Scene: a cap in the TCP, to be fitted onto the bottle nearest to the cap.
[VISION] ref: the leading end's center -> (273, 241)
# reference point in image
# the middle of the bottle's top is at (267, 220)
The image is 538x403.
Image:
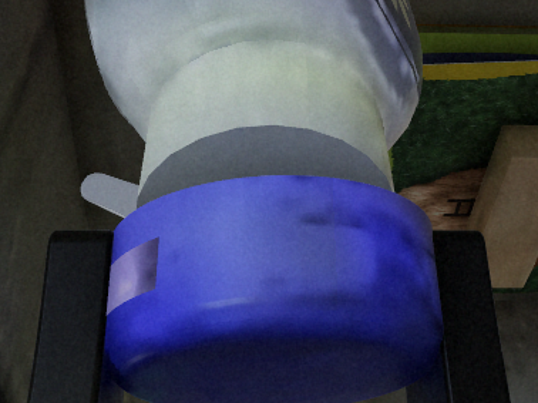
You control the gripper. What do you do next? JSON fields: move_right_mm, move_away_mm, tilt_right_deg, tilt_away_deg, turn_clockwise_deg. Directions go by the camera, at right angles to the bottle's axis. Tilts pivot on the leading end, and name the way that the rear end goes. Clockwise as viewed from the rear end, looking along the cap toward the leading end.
{"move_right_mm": -0.7, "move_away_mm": 6.6, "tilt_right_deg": 0, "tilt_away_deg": -17, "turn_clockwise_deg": 0}
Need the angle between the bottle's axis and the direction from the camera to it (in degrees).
48.3°
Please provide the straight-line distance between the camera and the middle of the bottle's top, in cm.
11.7 cm
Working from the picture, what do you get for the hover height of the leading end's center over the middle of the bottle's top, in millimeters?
9.5 mm
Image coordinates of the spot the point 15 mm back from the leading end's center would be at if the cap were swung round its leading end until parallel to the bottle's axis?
(276, 343)
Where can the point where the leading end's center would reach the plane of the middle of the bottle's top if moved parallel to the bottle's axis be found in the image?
(272, 187)
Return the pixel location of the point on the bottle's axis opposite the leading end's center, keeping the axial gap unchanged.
(268, 275)
